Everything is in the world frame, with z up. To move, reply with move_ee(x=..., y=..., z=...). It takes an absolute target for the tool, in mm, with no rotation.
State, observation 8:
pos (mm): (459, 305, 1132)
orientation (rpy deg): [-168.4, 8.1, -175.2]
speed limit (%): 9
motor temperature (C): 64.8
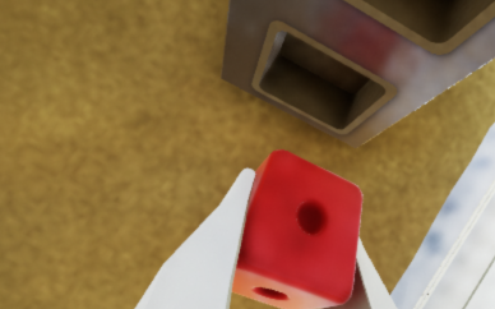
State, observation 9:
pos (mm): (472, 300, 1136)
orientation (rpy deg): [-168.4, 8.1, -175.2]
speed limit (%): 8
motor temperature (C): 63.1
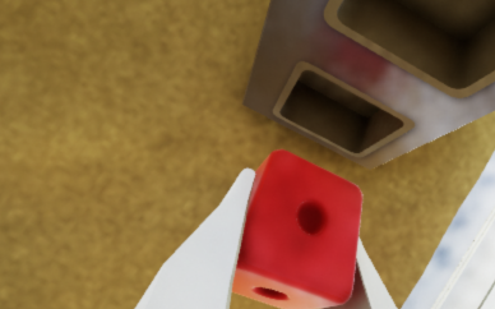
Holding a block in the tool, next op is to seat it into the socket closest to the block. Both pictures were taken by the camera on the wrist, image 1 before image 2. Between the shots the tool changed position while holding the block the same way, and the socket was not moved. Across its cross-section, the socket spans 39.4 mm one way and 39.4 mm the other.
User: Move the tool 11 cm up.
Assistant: move_ee(x=472, y=300, z=1246)
